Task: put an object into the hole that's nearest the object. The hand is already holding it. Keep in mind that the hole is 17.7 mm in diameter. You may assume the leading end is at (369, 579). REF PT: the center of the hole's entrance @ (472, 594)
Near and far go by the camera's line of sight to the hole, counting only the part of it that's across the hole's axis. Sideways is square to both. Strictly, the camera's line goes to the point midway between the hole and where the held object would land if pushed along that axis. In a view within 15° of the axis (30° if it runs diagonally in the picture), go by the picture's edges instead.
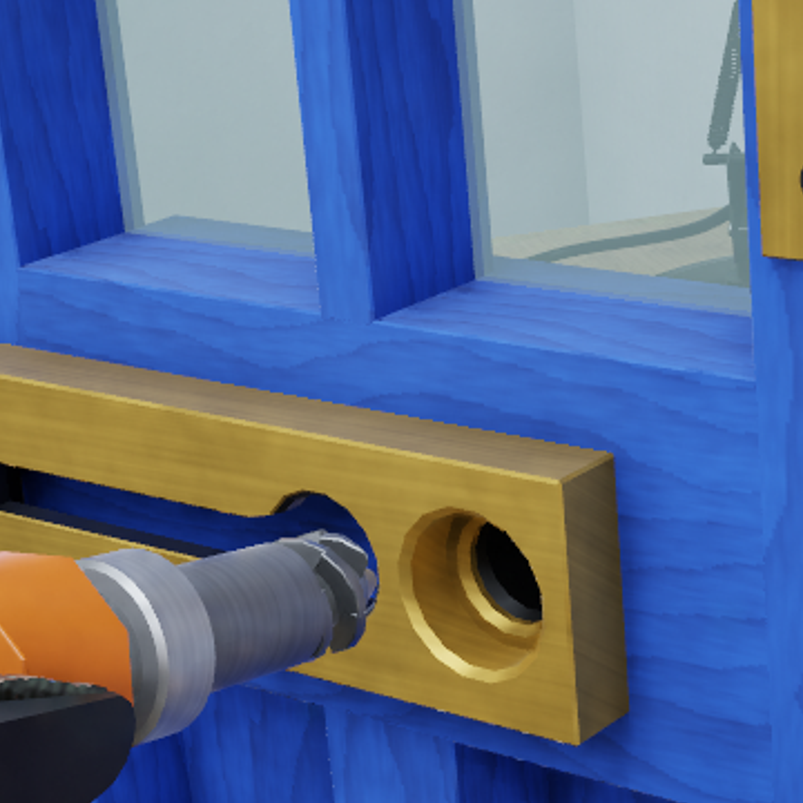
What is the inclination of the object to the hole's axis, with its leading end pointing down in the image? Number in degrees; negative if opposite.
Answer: +8
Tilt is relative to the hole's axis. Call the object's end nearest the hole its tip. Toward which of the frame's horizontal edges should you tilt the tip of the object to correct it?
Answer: Toward the top edge
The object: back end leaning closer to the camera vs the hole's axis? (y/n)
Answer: Yes
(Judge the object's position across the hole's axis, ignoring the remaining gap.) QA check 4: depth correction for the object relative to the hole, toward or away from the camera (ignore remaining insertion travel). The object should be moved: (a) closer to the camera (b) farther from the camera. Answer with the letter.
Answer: b
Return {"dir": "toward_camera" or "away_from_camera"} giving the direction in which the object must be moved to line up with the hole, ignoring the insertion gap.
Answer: {"dir": "away_from_camera"}
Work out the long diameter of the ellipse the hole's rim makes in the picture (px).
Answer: 167
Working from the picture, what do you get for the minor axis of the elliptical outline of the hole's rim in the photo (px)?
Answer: 118
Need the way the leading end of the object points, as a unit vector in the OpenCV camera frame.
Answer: [0.56, -0.14, 0.82]
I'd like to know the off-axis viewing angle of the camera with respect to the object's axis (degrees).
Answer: 41
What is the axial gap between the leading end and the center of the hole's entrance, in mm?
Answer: 18.2
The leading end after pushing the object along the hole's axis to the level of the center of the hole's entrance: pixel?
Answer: (482, 520)
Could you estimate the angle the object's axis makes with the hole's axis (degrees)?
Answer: 10
